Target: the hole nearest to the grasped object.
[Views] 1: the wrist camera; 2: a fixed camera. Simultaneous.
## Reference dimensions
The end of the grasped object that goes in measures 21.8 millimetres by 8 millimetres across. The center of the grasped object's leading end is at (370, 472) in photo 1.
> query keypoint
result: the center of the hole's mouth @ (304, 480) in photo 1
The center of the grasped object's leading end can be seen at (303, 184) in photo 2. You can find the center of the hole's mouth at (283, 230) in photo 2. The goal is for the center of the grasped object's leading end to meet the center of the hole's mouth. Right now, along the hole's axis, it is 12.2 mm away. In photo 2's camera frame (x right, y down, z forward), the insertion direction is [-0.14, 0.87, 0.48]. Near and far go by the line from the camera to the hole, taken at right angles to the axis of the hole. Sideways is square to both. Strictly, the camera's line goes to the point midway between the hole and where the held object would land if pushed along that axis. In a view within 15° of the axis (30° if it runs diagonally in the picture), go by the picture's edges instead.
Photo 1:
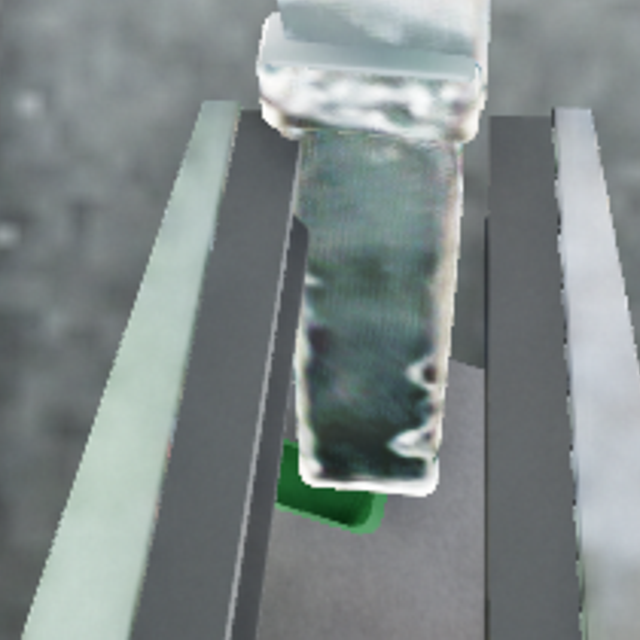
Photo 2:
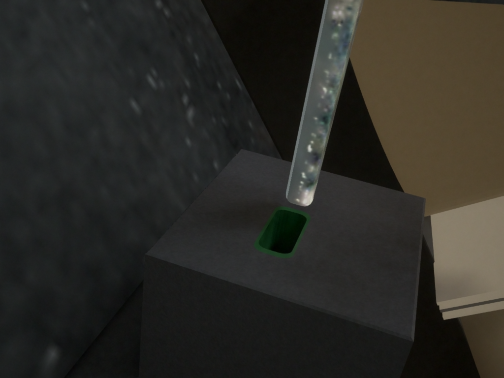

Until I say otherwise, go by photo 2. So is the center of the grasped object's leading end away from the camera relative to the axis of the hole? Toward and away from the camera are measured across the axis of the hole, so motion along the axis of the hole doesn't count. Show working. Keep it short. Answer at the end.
Photo 2: leading end at (303, 184), hole at (283, 230)
Photo 1: leading end at (370, 472), hole at (304, 480)
Let g be the gap along the axis, d the offset away from photo 2's camera, and s the offset to the right in photo 2
s ≈ 2.9 mm
In photo 2 it looks 14.7 mm out along the axis: 0.84 g + 0.54 d - 0.01 s = 14.7
In photo 1 it looks 8.7 mm across the axis (right is positive): 0.94 d + 0.34 s = 8.7
Solving: g = 12.3 mm, d = 8.2 mm
Final answer: Yes
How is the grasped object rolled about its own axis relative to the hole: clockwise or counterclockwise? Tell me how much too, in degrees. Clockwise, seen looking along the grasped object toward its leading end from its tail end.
6° counterclockwise
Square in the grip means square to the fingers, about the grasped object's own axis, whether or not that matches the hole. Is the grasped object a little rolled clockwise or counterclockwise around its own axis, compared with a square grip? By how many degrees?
3° clockwise
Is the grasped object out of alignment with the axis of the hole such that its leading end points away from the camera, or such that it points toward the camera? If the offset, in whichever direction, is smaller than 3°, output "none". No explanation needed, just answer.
Away
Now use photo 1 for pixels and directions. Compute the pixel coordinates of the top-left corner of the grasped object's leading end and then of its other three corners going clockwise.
(307, 444), (437, 455), (434, 500), (301, 489)
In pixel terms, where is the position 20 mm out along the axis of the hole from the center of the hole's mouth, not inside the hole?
(333, 423)
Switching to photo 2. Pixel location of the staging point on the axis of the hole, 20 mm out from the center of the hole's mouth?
(295, 171)
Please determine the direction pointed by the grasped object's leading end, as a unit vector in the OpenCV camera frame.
[-0.10, 0.72, 0.69]
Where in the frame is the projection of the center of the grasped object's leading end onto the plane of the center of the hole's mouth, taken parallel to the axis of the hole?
(295, 218)
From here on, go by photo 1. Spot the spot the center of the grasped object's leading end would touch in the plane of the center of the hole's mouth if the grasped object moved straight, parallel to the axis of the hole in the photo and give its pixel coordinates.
(351, 505)
